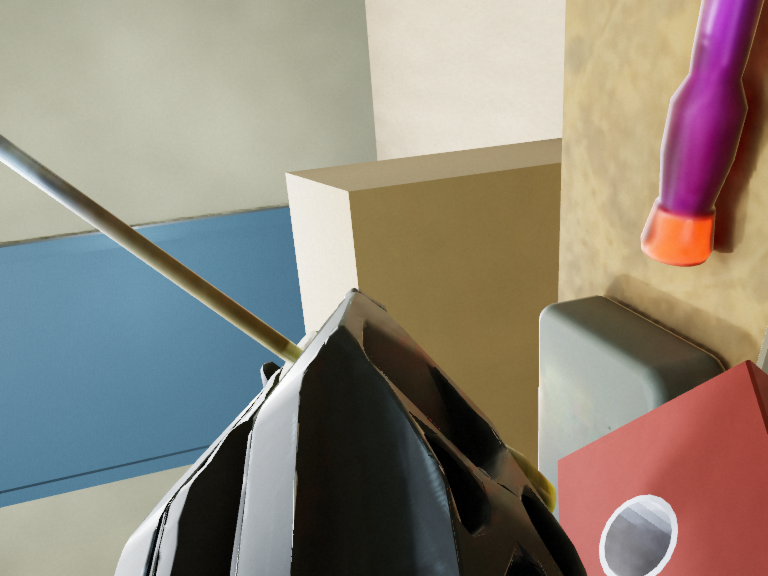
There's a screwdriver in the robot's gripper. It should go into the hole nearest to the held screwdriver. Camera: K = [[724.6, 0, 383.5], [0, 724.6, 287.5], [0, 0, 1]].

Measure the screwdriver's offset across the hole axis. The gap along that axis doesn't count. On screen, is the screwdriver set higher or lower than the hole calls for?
lower

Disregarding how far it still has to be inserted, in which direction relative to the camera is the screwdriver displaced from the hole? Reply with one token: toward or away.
away
